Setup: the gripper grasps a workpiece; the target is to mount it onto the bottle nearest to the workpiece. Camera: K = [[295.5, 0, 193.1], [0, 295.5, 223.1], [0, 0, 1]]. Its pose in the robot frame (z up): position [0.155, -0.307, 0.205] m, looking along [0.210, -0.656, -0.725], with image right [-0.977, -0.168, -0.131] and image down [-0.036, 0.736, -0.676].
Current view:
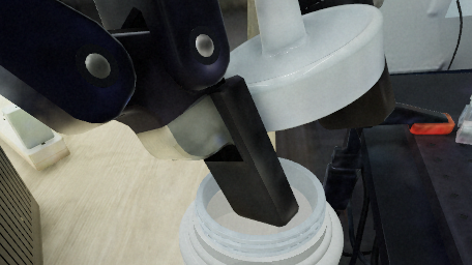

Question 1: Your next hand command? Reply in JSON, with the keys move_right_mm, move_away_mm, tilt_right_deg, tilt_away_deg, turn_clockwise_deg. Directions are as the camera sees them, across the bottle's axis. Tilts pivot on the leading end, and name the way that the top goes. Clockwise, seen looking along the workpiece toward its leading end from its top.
{"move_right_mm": -6.9, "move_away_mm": -19.2, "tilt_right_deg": 16, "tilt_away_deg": 0, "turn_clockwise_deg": 0}

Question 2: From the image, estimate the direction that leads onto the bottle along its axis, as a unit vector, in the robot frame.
[0.00, 0.00, -1.00]

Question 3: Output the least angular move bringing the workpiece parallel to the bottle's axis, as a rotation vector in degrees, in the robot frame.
[-1, -16, 0]

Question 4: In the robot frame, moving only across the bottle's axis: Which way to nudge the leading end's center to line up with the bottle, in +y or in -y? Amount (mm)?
+y, 18.8 mm
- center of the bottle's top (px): [257, 191]
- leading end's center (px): [292, 88]
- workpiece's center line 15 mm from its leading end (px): [280, 24]
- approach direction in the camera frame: [0.13, 0.68, 0.73]
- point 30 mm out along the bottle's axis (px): [261, 76]
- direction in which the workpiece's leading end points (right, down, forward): [0.40, 0.67, 0.62]
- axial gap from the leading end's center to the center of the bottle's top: 19.2 mm
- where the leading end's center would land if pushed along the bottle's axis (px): [285, 151]
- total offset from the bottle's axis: 20.4 mm
